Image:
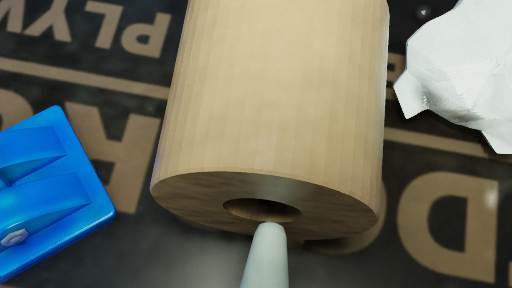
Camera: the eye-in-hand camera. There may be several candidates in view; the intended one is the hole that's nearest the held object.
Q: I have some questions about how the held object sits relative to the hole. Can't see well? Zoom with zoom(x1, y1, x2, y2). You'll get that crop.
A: zoom(180, 118, 350, 288)
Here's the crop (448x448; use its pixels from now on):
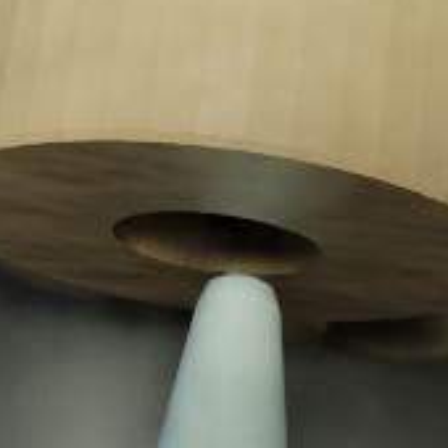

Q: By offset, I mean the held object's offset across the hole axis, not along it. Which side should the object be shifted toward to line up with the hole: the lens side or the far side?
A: the lens side

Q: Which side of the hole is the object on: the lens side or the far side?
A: the far side
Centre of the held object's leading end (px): (241, 277)
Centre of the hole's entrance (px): (218, 244)
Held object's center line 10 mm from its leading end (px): (227, 405)
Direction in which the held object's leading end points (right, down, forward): [0.12, -0.92, 0.38]

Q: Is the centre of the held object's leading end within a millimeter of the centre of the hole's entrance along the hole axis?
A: Yes
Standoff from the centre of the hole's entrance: 0.3 mm
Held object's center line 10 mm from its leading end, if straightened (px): (226, 405)
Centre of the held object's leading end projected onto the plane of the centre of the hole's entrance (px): (242, 274)
